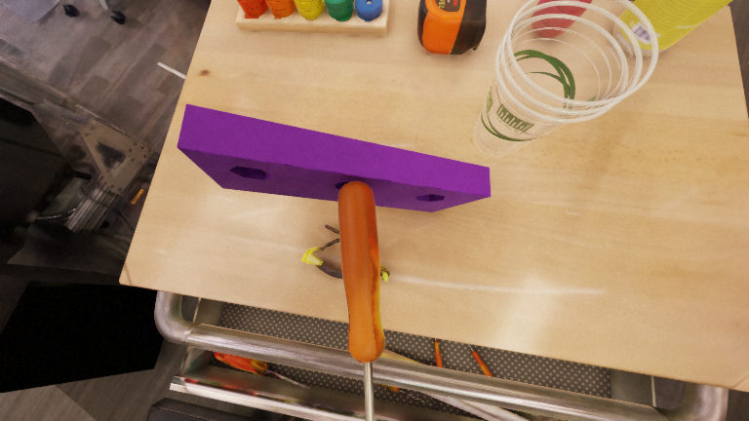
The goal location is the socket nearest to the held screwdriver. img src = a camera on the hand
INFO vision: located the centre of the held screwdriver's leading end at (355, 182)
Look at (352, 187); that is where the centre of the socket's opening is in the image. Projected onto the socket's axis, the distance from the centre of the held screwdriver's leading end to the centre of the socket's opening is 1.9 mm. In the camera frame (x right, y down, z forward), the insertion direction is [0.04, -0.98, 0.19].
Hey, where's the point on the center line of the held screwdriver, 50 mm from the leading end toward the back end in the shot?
(359, 255)
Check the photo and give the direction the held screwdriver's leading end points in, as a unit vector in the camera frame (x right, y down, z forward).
[-0.07, -0.98, 0.21]
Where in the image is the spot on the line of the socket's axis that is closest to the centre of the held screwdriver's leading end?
(352, 189)
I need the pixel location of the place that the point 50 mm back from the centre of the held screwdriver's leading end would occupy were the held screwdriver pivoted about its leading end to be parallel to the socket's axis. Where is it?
(351, 256)
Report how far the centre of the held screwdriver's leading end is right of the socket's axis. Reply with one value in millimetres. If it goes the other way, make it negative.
2
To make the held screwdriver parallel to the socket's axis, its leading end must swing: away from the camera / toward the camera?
toward
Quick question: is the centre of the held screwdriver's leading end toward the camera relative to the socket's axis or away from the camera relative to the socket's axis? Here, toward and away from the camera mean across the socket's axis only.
toward
